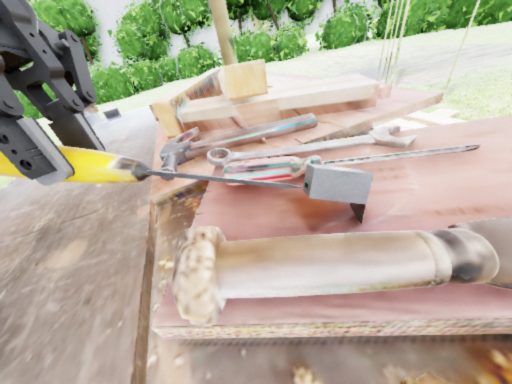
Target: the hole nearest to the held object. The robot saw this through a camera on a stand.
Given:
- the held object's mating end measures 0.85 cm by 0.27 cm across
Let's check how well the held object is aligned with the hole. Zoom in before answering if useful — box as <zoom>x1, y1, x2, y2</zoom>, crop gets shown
<zoom>250, 130, 350, 230</zoom>
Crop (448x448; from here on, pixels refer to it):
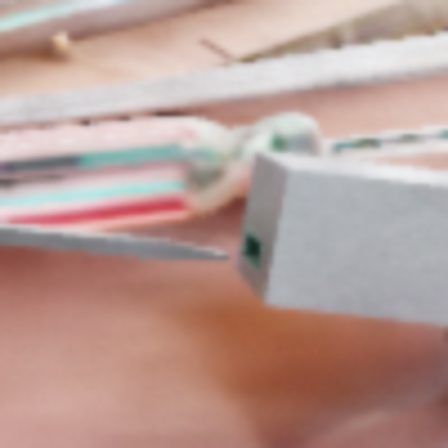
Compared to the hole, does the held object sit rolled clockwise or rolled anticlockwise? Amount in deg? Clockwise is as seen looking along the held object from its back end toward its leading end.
Unclear from this view: probably between 9.0 degrees clockwise and 31.0 degrees anticlockwise. A closer look or another angle would help.
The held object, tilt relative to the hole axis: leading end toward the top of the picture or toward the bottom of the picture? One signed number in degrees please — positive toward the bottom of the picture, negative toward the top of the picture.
-0.9
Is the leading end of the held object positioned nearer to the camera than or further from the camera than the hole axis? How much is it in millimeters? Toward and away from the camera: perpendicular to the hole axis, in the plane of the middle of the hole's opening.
Hard to tell from this view: probably between 4 mm nearer and 8 mm further. A closer look or another angle would help.
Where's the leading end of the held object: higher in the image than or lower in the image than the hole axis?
lower
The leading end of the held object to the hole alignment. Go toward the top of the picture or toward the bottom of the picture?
up
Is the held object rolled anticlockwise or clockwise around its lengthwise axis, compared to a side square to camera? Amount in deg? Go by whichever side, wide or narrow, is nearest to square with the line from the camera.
Hard to tell from this view: somewhere between 36.0 degrees clockwise and 4.0 degrees anticlockwise. A closer look or another angle would help.
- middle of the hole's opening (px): (252, 249)
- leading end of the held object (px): (223, 254)
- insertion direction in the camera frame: [0.99, 0.11, 0.00]
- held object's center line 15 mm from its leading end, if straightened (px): (131, 244)
